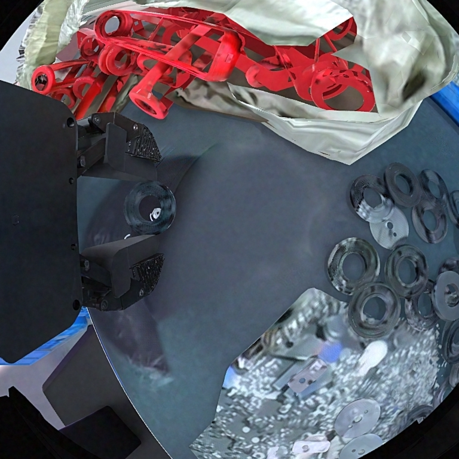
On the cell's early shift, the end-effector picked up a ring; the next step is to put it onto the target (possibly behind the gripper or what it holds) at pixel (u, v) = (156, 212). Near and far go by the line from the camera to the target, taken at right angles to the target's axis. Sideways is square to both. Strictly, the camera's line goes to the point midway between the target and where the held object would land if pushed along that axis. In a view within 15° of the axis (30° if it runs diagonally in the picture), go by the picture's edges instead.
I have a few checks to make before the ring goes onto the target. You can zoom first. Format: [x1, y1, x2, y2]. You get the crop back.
[110, 160, 210, 260]
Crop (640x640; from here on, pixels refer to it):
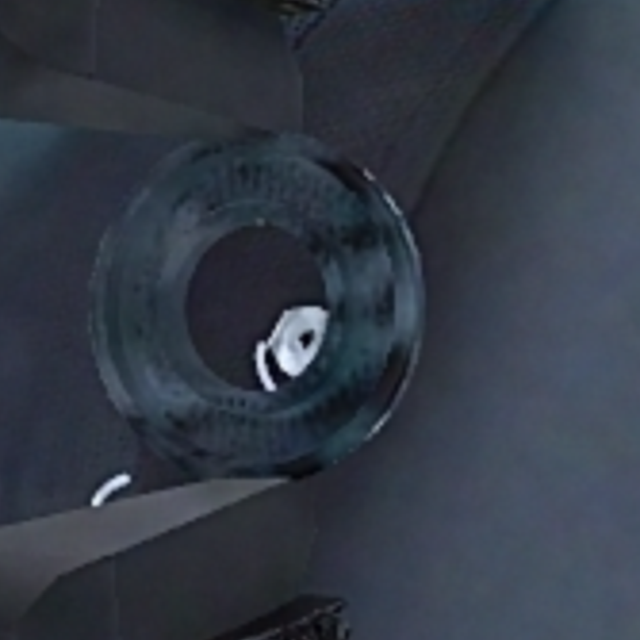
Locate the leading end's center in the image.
(260, 307)
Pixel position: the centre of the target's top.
(297, 334)
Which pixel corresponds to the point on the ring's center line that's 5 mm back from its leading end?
(247, 307)
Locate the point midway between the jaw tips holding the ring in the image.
(292, 305)
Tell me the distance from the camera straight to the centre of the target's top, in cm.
20.9 cm
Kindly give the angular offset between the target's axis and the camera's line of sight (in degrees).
35
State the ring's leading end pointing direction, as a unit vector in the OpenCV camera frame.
[0.02, -0.09, 1.00]
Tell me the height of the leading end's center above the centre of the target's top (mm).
10.7
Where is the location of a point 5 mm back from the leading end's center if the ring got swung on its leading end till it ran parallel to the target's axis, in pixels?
(243, 294)
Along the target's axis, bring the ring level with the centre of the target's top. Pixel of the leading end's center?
(296, 334)
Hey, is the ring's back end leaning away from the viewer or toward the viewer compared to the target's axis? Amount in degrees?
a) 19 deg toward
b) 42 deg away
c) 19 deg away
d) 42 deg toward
a
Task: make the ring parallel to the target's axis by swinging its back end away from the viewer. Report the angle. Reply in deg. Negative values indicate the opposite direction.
19
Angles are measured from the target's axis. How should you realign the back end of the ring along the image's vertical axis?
Tilt it up
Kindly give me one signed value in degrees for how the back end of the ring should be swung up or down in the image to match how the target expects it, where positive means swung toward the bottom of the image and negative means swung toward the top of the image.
-12°
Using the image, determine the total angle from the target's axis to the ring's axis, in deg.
23
